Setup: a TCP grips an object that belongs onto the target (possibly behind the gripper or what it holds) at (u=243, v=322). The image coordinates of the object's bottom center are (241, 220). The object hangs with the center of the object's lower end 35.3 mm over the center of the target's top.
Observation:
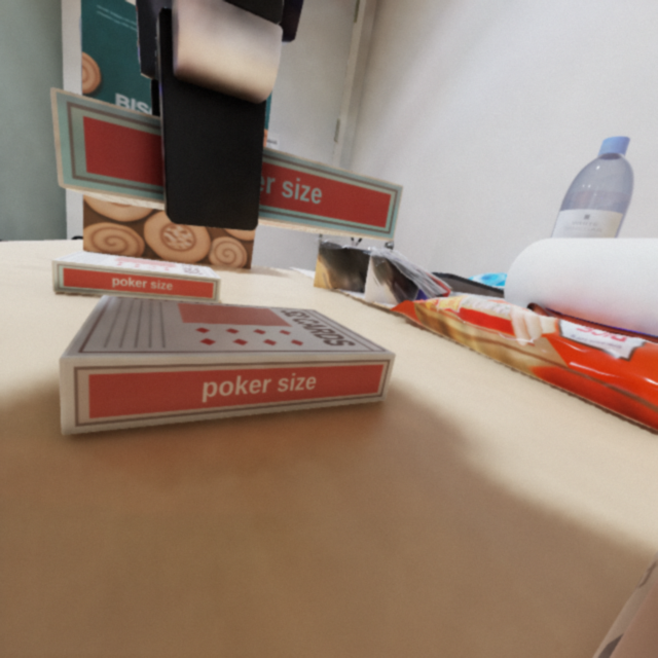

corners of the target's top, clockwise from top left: (101, 294), (315, 309), (398, 354), (55, 358)
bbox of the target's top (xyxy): [55, 294, 398, 358]
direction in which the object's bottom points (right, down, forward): [-0.14, 0.95, 0.27]
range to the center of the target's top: 11.7 cm
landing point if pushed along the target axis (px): (231, 314)
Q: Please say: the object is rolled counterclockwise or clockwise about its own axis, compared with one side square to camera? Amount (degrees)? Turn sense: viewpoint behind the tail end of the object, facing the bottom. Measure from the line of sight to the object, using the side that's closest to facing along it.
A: counterclockwise, 13.1°
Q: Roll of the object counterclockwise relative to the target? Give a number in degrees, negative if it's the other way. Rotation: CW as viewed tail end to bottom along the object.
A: 0.2
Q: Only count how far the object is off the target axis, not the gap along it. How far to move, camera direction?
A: 11 mm toward the camera.
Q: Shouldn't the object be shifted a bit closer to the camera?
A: Yes
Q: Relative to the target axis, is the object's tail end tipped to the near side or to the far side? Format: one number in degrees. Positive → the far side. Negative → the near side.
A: -1.4
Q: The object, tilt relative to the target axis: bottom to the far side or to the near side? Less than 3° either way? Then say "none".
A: none
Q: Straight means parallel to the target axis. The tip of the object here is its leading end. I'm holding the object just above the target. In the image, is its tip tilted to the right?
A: Yes
